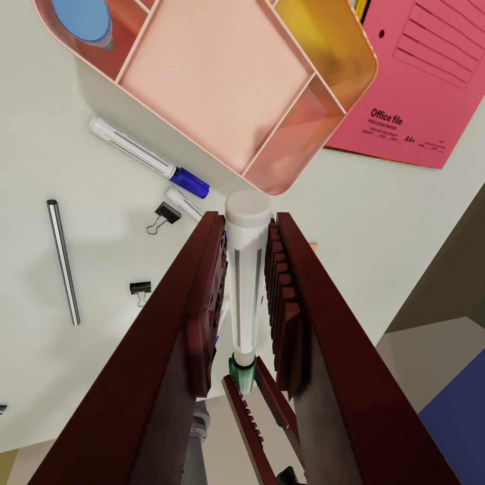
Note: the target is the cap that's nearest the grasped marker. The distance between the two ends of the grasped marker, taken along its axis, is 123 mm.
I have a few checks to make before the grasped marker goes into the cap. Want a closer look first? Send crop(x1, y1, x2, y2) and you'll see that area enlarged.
crop(200, 280, 300, 380)
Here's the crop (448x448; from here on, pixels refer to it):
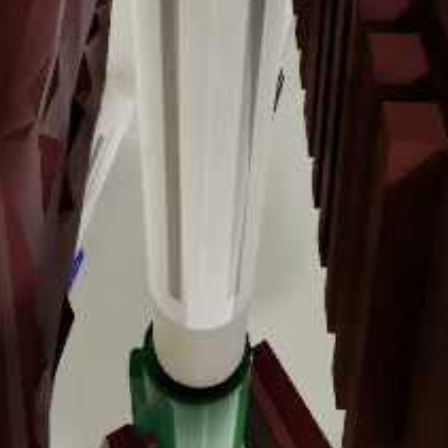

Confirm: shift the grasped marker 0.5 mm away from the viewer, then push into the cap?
No. That move goes the wrong way. Tilt the grasped marker's tail end 8 degrees away from the viewer, pivoting on its leading end. Shift the grasped marker 0.5 mm toward the viewer. Then push it straight in.
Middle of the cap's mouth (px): (196, 348)
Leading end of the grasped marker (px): (199, 340)
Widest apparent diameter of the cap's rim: 98 px
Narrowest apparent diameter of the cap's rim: 97 px
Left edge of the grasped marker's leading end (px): (153, 340)
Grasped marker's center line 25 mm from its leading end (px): (201, 271)
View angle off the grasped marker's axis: 18 degrees
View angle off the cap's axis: 26 degrees
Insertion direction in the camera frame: [0.01, 0.79, 0.62]
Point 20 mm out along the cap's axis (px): (196, 277)
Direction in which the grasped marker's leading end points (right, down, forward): [0.00, 0.70, 0.72]
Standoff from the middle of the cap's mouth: 1.5 mm
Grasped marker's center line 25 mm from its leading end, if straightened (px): (199, 247)
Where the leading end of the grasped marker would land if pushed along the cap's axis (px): (199, 345)
